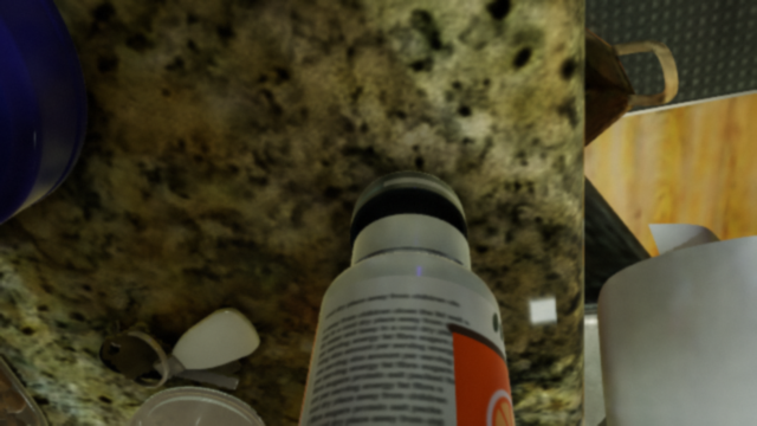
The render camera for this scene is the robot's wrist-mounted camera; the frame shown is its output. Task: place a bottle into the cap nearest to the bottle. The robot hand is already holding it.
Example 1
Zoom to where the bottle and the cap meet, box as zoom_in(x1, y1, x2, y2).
zoom_in(220, 6, 640, 426)
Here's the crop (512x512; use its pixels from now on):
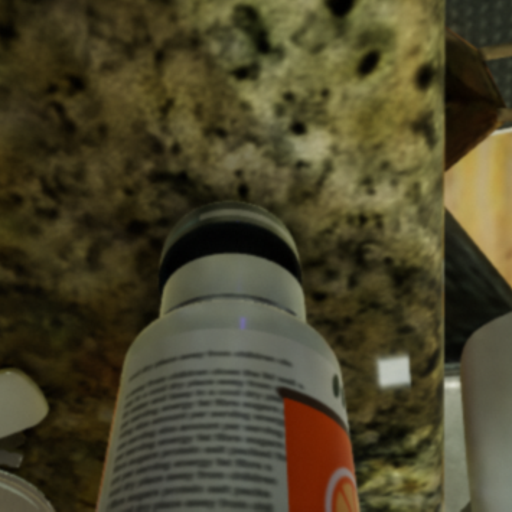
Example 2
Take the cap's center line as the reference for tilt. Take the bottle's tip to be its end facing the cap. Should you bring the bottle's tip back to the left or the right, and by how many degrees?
The left, 3°
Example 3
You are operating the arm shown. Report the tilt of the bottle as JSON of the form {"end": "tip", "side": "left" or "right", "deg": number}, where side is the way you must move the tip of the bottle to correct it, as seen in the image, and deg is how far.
{"end": "tip", "side": "left", "deg": 3}
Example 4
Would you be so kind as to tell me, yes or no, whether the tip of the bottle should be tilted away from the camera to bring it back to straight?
Yes
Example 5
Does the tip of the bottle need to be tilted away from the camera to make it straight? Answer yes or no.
yes
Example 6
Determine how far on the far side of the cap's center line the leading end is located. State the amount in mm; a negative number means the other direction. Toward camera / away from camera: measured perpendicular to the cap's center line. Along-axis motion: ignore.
-0.2
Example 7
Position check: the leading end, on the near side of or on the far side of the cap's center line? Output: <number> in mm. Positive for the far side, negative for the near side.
-0.2
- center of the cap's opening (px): (229, 286)
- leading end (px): (232, 302)
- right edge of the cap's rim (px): (298, 284)
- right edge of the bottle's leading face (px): (303, 303)
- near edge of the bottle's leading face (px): (230, 253)
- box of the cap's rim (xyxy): [162, 226, 297, 339]
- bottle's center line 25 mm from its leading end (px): (230, 386)
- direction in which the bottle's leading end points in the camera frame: [0.07, -0.71, 0.70]
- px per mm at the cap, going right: 3.6
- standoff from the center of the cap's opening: 8.2 mm
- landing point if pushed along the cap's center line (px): (232, 285)
